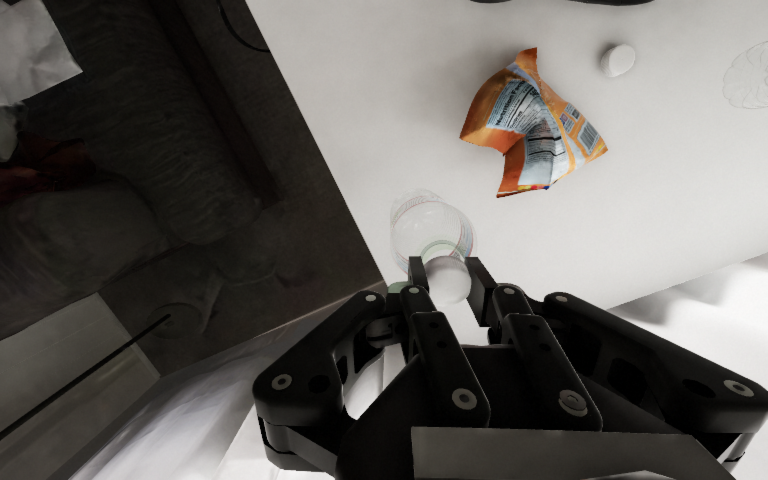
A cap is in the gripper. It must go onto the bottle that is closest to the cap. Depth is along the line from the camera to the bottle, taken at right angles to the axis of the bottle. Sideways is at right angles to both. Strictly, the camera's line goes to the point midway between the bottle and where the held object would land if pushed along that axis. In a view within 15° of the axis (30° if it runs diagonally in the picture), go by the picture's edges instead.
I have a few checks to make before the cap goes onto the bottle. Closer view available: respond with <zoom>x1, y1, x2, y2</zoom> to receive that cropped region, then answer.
<zoom>390, 220, 500, 330</zoom>
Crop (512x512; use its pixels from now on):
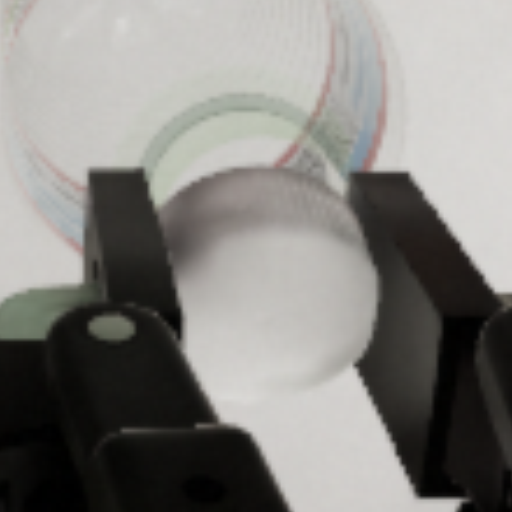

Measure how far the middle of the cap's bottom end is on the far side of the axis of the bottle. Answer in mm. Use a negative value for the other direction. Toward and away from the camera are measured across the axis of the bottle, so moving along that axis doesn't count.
1.7

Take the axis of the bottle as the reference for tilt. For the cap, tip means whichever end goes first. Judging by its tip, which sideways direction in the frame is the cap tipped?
Right

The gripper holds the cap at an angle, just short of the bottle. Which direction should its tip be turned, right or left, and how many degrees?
Left, 5.8 degrees

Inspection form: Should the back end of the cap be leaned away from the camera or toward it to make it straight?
The back end should be leaned 13.6° toward the camera.
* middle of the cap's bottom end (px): [248, 259]
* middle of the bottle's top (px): [241, 200]
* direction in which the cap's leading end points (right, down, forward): [0.01, -0.50, 0.86]
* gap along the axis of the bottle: 14.0 mm
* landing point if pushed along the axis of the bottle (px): [230, 218]
